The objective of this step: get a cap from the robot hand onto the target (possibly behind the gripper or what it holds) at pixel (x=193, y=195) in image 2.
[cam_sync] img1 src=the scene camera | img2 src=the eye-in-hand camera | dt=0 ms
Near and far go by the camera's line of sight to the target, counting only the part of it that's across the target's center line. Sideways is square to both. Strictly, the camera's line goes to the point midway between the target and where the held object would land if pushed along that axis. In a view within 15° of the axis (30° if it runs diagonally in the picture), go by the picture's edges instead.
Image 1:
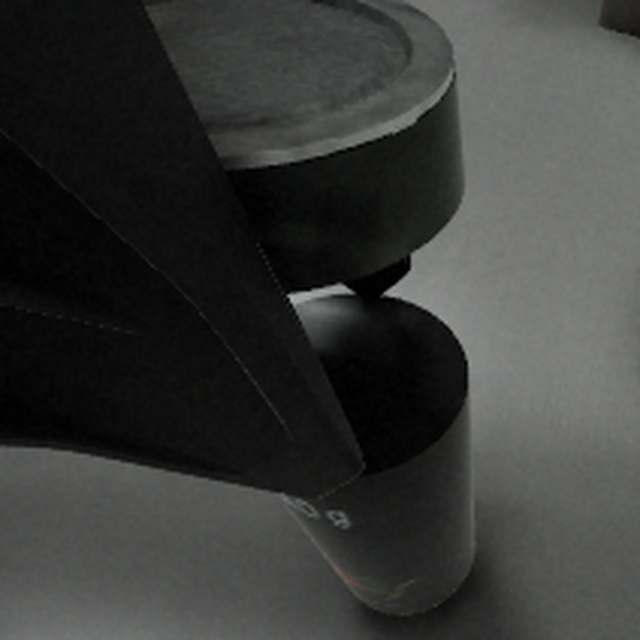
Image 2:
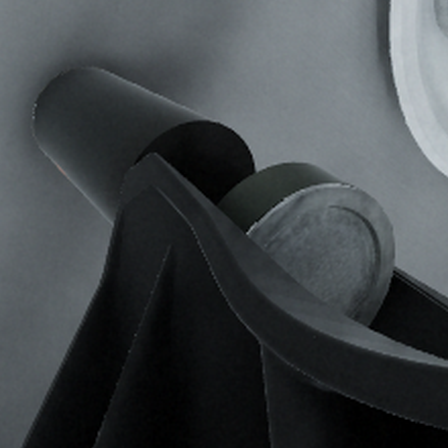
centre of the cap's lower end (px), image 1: (283, 177)
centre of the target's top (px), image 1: (349, 375)
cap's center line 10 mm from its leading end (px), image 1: (246, 77)
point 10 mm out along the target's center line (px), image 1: (336, 335)
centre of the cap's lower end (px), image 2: (277, 253)
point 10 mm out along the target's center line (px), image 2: (212, 209)
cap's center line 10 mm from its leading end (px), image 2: (306, 278)
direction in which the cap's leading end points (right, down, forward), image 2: [-0.44, -0.24, 0.86]
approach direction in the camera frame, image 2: [-0.50, -0.21, 0.84]
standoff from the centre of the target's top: 36 mm
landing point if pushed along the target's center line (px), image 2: (193, 194)
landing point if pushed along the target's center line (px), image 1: (352, 375)
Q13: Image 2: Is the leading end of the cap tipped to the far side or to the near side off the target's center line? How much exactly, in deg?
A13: far side, 2 degrees
